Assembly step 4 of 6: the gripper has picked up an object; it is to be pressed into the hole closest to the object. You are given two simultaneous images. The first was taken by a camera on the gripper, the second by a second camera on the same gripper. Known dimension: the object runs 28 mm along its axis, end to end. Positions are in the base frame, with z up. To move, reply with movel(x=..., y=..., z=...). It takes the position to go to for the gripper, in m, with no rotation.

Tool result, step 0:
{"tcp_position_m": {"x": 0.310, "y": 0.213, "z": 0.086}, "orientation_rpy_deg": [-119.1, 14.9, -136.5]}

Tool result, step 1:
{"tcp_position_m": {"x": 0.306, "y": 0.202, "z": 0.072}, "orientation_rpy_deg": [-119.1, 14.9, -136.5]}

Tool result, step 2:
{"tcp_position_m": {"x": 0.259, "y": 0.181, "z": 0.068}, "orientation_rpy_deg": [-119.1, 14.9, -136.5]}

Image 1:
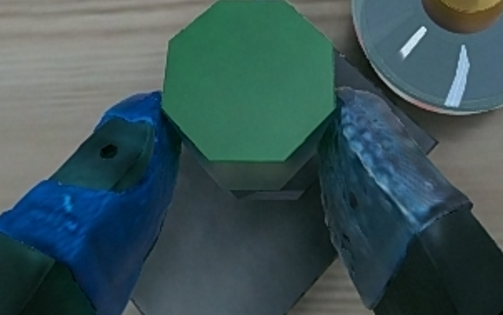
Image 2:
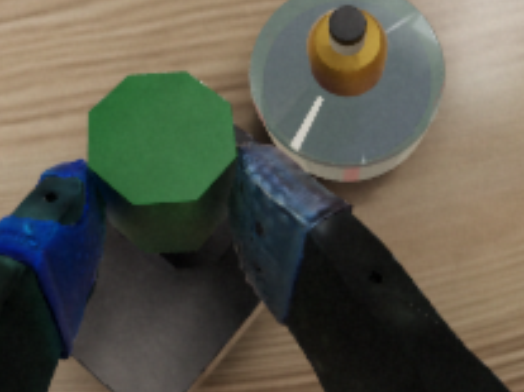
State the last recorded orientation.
[-119.1, 14.9, -136.5]

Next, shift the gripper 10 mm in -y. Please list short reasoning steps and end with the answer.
Now at {"x": 0.259, "y": 0.181, "z": 0.068}
Move by {"x": 0.000, "y": -0.010, "z": 0.000}
x: 0.259 + 0.000 = 0.259
y: 0.181 - 0.010 = 0.171
z: 0.068 + 0.000 = 0.068
So: movel(x=0.259, y=0.171, z=0.068)
